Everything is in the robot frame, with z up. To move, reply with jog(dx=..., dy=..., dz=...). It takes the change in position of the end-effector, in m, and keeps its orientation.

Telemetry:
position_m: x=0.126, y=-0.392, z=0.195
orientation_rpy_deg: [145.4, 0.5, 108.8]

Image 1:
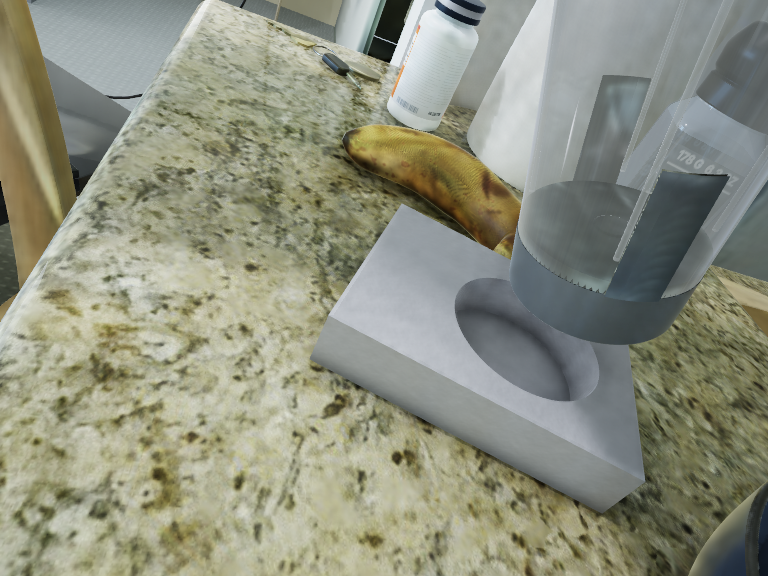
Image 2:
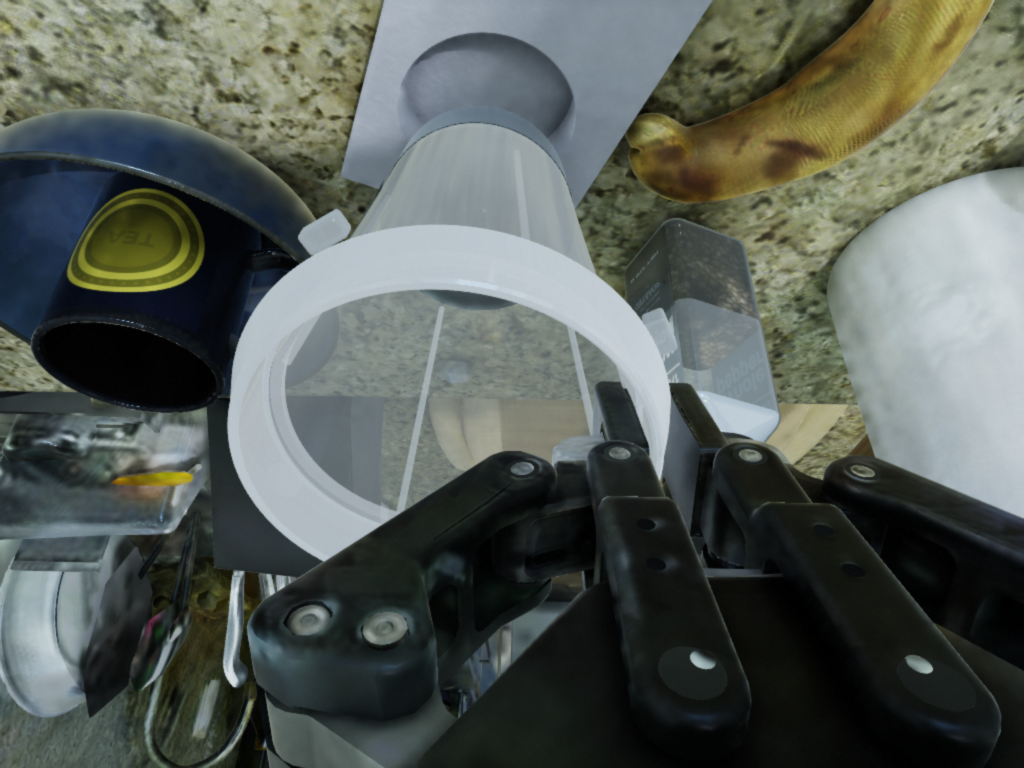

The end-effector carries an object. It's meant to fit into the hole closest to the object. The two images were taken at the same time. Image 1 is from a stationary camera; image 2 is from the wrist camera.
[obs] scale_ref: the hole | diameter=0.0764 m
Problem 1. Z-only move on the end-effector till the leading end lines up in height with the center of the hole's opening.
jog(dx=0.000, dy=0.000, dz=-0.035)
